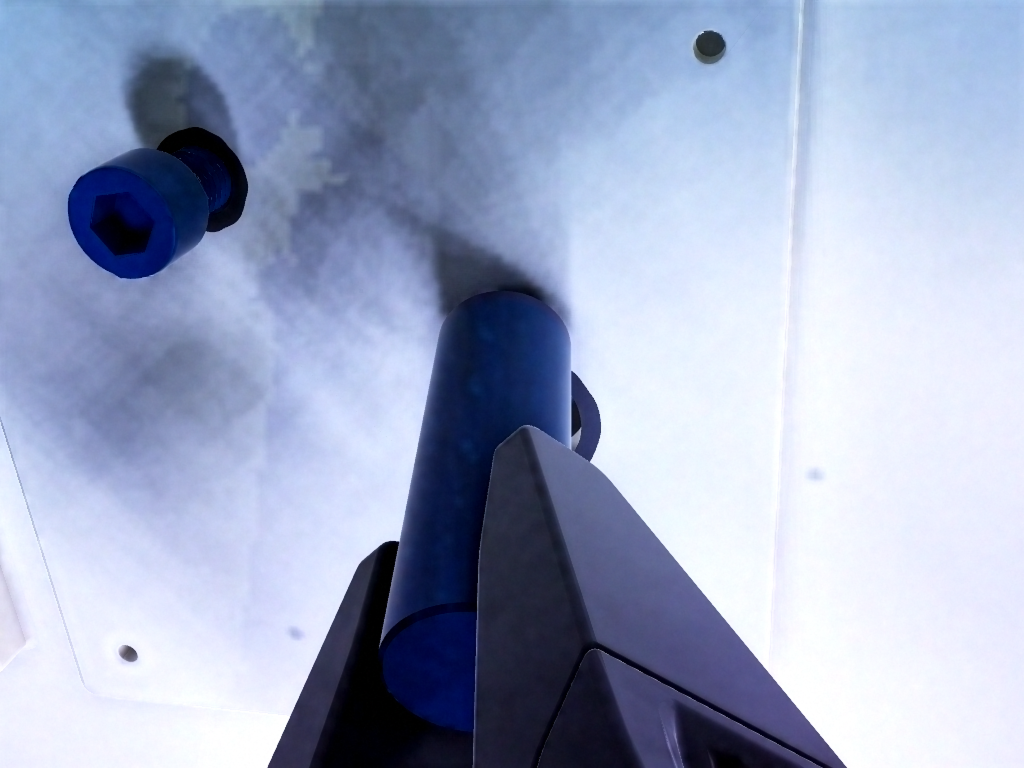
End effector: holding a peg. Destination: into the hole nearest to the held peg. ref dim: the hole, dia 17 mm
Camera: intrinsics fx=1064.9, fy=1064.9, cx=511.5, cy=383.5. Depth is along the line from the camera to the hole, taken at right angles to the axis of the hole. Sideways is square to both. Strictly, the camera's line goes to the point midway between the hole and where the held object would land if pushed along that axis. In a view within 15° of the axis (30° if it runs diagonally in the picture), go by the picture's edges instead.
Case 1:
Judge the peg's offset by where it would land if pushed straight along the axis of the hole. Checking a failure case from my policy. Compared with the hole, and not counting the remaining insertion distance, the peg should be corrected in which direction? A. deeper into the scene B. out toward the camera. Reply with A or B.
A

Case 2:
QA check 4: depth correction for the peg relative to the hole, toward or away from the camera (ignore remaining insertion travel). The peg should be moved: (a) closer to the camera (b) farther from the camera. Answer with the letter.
b

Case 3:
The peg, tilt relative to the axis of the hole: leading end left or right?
Left

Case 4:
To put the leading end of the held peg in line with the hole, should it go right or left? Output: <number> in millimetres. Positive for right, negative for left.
5

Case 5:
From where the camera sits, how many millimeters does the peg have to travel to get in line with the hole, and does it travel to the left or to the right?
5 mm, to the right
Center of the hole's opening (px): (515, 422)
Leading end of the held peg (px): (504, 346)
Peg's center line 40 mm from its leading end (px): (478, 591)
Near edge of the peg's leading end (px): (530, 293)
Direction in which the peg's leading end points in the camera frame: [0.05, -0.58, 0.81]
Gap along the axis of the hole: 4 mm
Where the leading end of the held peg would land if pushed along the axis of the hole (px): (510, 334)
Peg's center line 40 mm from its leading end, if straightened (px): (407, 533)
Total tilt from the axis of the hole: 12.3°
